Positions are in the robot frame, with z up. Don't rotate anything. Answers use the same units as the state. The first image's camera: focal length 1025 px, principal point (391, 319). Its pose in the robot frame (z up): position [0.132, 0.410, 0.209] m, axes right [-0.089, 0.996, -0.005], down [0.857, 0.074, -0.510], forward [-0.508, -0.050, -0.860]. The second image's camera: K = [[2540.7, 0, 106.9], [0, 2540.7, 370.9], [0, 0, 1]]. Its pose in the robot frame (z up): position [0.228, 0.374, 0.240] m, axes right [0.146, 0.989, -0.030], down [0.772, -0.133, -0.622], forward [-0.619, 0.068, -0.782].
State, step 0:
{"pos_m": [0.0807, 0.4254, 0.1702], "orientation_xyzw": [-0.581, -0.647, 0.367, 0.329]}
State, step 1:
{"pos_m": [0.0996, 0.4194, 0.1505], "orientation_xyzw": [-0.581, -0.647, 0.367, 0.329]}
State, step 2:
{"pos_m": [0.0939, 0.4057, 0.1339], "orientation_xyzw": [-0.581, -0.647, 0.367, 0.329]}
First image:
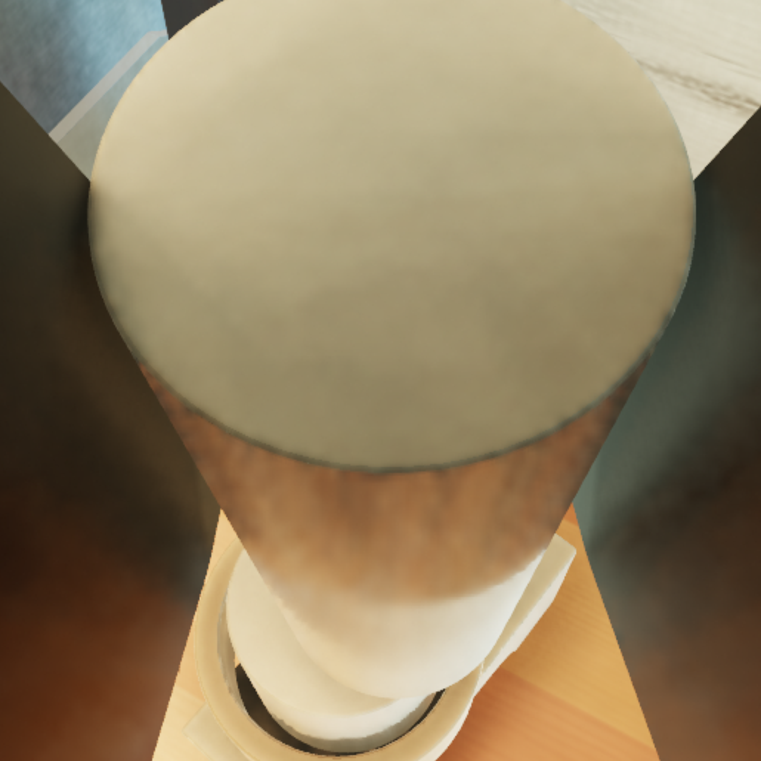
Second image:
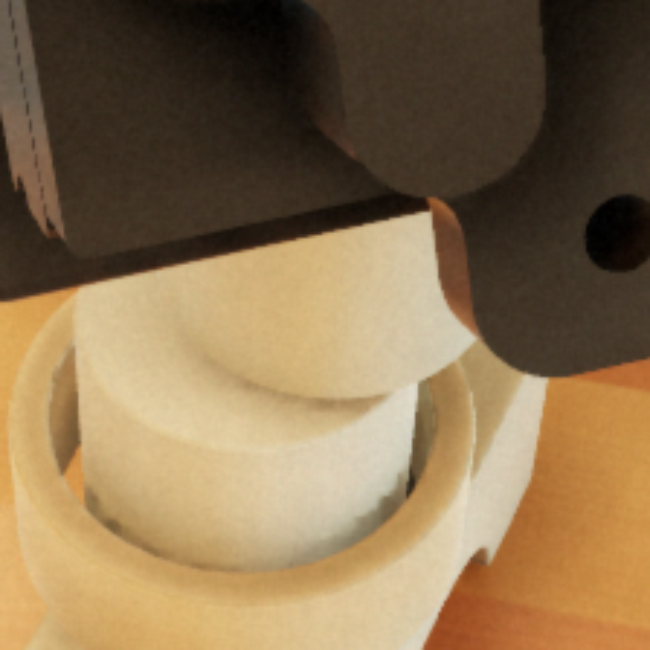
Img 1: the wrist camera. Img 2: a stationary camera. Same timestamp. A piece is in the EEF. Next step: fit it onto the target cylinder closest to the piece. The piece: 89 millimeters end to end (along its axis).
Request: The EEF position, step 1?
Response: [0.0996, 0.4194, 0.1505]
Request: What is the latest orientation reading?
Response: [-0.581, -0.647, 0.367, 0.329]
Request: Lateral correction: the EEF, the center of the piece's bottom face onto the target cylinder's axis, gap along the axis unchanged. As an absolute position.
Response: [0.0964, 0.3986, 0.1339]
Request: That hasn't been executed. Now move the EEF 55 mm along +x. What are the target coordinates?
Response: [0.1489, 0.4057, 0.1339]
